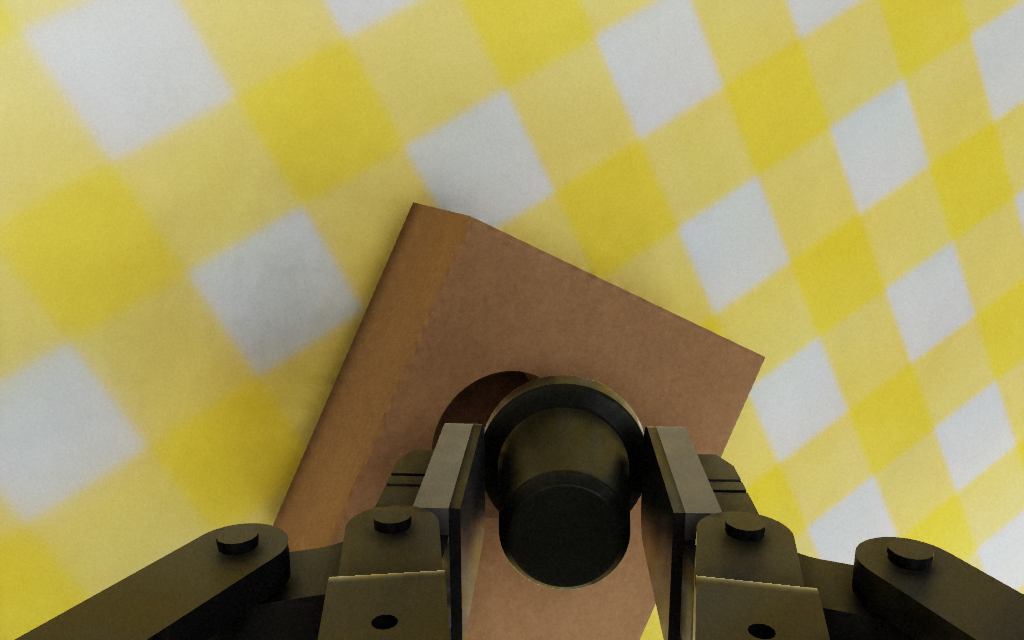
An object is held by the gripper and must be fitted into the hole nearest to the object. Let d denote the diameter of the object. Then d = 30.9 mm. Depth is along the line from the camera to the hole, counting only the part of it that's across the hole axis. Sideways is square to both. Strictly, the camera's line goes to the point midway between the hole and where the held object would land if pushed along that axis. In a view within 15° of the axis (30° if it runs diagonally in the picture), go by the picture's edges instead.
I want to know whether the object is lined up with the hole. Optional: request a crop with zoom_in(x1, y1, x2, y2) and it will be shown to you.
zoom_in(340, 150, 830, 640)
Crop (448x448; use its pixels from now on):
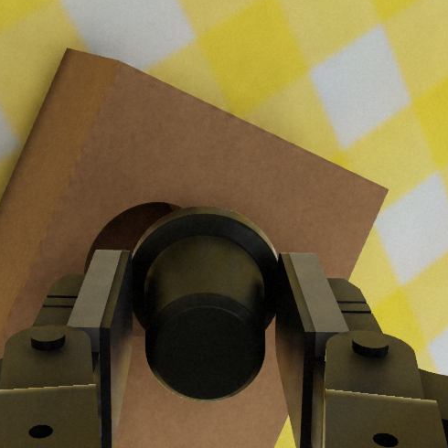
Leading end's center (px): (204, 274)
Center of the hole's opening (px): (150, 270)
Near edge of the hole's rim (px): (100, 231)
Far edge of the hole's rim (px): (197, 305)
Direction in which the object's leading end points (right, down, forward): [0.05, -0.25, 0.97]
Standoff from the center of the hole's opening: 18.8 mm
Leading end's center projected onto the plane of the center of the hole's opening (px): (167, 248)
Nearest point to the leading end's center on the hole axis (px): (186, 299)
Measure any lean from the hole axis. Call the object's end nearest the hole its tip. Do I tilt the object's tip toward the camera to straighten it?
Yes.
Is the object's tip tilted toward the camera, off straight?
No.
